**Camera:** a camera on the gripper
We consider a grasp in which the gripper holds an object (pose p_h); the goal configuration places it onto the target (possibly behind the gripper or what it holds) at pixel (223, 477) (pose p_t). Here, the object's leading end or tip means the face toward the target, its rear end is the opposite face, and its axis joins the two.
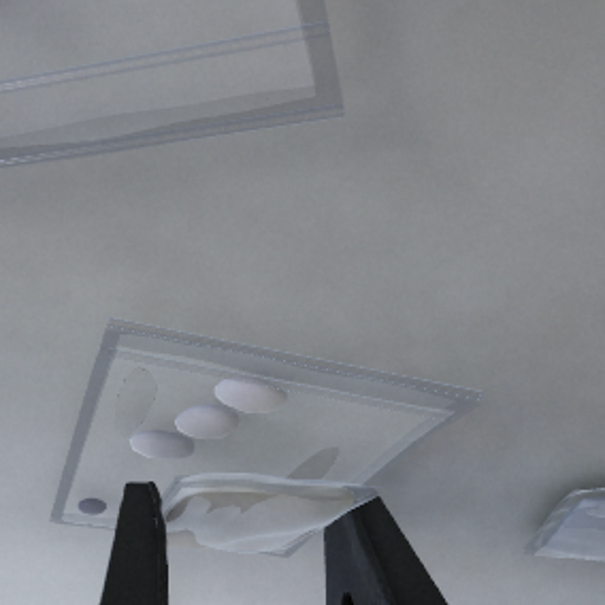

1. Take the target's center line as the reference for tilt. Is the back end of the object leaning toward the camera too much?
No
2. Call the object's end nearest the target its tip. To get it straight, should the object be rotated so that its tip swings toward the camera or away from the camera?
Away from the camera
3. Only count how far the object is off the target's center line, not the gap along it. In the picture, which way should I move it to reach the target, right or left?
left
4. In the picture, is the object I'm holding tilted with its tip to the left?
Yes
